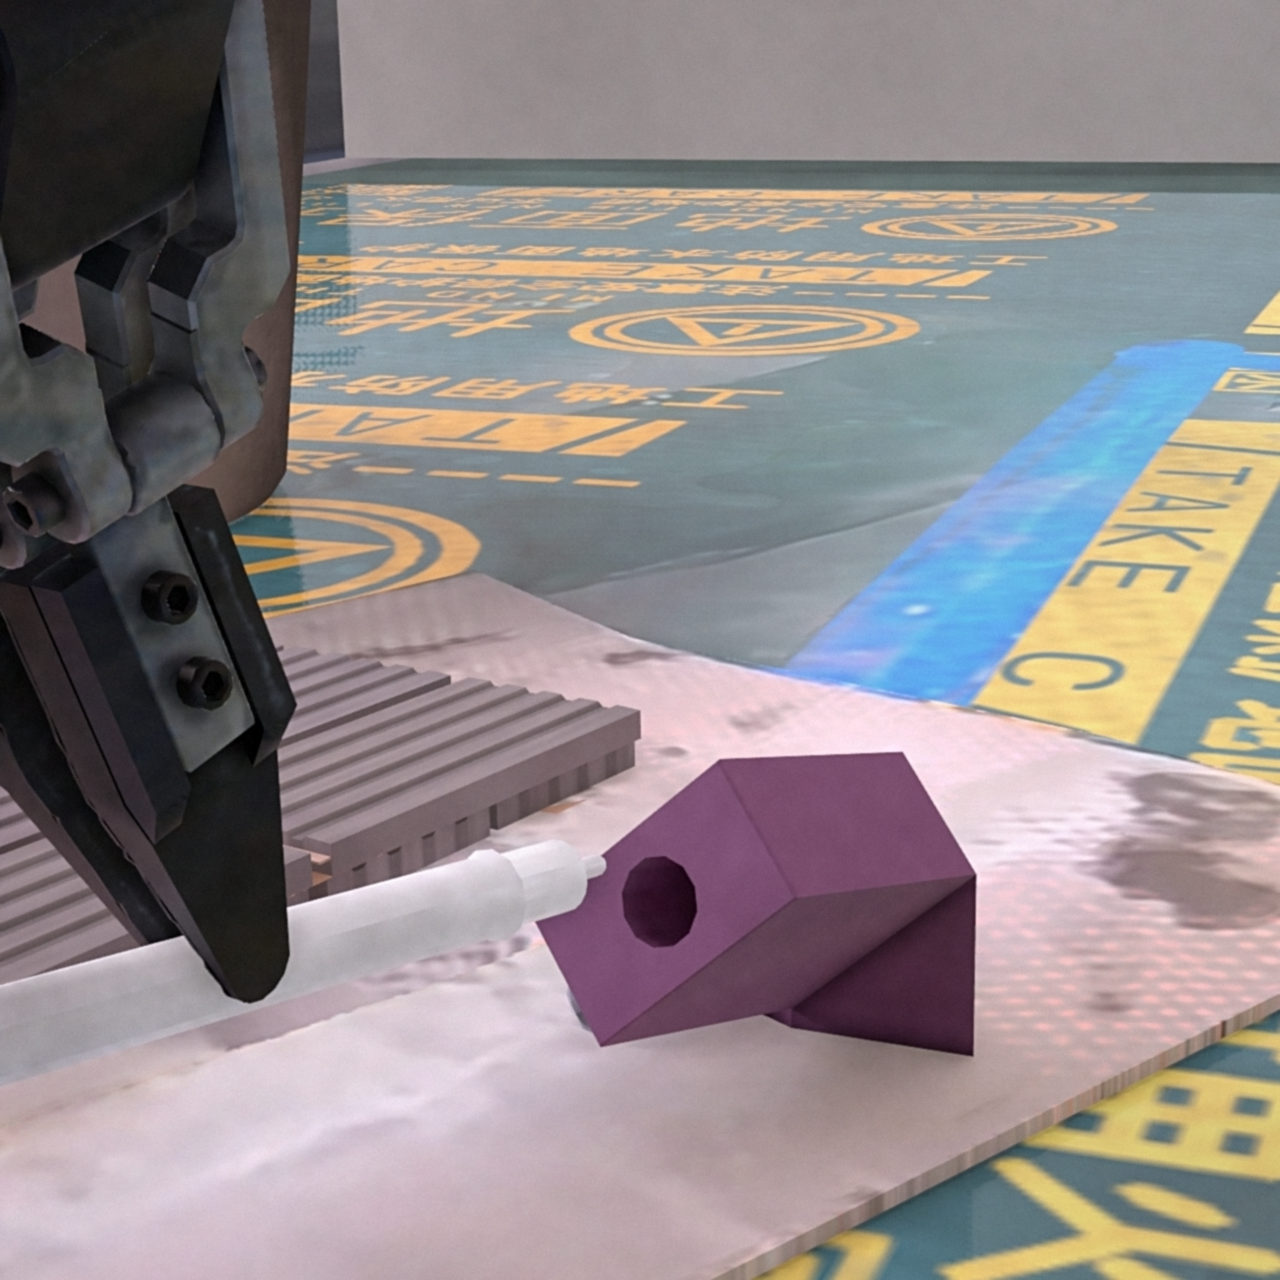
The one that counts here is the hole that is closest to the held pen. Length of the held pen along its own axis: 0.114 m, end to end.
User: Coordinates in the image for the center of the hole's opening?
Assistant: (659, 901)

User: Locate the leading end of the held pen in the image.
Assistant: (602, 863)

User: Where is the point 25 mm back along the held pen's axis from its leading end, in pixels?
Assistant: (470, 901)

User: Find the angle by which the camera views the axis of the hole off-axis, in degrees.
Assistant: 35

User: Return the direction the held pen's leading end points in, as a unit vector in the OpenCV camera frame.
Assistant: [0.65, -0.12, 0.75]

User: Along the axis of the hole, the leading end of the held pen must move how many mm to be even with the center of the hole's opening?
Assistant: 14.3 mm

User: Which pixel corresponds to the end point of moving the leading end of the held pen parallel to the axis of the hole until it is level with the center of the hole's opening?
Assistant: (664, 857)

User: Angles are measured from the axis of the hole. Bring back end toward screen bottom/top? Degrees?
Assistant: Toward screen top, 7°

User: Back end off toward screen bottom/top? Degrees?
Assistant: Toward screen bottom, 7°

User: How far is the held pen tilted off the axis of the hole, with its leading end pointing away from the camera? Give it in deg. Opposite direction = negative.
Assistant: -6

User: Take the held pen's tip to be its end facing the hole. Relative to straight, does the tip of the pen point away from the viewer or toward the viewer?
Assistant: toward

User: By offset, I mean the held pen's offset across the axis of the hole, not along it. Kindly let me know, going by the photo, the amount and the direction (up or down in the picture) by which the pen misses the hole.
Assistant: Up, 6.0 mm

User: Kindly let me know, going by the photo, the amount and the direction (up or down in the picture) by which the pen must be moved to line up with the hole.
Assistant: Down, 6.0 mm

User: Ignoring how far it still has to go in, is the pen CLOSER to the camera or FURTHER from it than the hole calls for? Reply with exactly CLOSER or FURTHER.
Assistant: CLOSER

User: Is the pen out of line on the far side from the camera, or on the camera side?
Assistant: On the camera side, 1.8 mm.
